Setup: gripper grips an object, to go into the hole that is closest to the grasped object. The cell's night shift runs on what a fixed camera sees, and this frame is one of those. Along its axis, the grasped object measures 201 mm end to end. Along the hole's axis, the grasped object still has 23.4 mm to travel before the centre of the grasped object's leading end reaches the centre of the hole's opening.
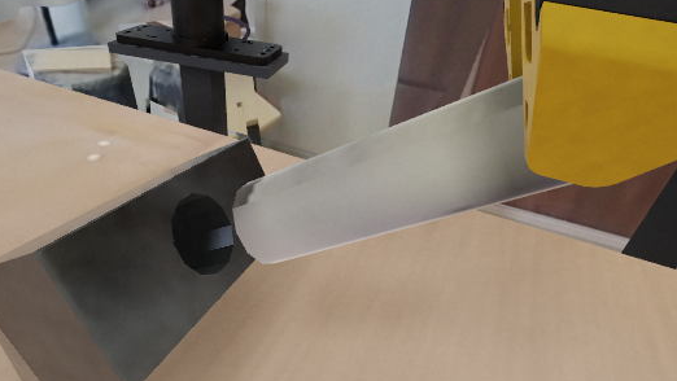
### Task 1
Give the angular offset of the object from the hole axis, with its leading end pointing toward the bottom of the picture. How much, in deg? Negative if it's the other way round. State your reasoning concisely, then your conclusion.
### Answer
Leading end at (261,223)
50 mm back along its center line: (409,175)
If it were straight, that would be at (412,182)
The difference has a component of 8.0 px toward the top of the picture
At about 3.81 px/mm, that's 8.0 / 3.81 = 2.1 mm
Its back end leans asin(2.1 / 50) = 2° that way, so its leading end points toward the bottom of the picture
So: 2

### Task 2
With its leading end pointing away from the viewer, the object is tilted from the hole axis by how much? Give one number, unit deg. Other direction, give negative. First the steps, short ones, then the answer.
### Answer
Leading end at (261,223)
50 mm back along its center line: (409,175)
If it were straight, that would be at (412,182)
The difference has a component of 0.9 px toward the viewer
At about 0.92 px/mm, that's 0.9 / 0.92 = 1.0 mm
Its back end leans asin(1.0 / 50) = 1° that way, so its leading end points away from the viewer
So: 1
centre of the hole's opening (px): (205,233)
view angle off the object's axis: 54°
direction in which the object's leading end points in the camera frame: [-0.85, 0.26, 0.46]
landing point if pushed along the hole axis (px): (206,237)
